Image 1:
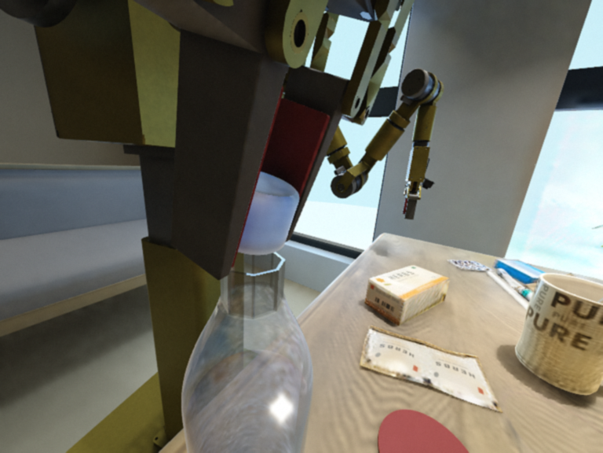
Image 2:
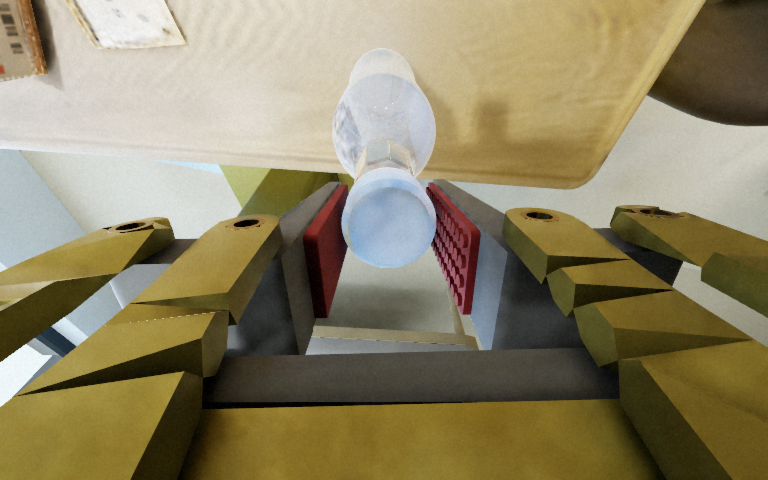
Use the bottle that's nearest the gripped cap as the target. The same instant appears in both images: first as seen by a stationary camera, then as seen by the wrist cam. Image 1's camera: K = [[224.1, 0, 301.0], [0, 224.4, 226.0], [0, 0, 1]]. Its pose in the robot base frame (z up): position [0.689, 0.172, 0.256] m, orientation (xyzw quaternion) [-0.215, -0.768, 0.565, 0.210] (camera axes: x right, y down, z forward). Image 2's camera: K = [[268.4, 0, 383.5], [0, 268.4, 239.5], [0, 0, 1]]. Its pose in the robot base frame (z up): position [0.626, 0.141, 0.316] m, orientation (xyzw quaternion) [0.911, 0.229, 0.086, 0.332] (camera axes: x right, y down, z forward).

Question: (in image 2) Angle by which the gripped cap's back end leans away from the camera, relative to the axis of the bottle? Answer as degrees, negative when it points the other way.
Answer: -17.1
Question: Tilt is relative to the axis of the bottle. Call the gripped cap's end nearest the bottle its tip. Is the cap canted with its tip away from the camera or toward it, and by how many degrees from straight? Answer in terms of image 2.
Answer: Tip away from the camera, 17.1°
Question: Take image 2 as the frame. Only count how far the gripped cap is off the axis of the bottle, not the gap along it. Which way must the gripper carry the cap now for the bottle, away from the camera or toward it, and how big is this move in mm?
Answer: Toward the camera, 3.3 mm.
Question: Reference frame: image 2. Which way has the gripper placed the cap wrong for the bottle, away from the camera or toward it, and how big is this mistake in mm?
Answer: Away from the camera, 3.3 mm.
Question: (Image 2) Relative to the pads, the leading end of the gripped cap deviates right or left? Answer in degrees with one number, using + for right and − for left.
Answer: -0.8
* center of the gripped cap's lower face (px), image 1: (246, 232)
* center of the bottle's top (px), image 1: (253, 260)
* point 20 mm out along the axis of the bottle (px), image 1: (254, 213)
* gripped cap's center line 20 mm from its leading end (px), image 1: (259, 187)
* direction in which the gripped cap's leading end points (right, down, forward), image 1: [-0.33, 0.86, 0.40]
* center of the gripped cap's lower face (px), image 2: (387, 208)
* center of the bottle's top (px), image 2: (385, 186)
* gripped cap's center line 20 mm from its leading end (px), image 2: (389, 225)
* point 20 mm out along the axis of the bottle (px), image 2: (386, 213)
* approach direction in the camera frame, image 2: [0.00, -0.64, 0.76]
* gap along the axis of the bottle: 11.3 mm
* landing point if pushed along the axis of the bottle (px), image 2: (386, 193)
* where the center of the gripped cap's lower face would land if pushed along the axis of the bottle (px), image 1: (246, 258)
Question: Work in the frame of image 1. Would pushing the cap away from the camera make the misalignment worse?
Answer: Yes
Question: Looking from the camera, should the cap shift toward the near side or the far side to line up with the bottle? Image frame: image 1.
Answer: Near side
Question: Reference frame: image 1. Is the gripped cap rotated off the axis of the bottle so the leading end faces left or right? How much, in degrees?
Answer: left, 12.6 degrees
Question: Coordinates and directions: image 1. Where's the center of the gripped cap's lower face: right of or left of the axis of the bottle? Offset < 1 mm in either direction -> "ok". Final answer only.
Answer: left
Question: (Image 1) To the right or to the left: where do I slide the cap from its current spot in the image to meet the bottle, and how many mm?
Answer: To the right, 2.8 mm
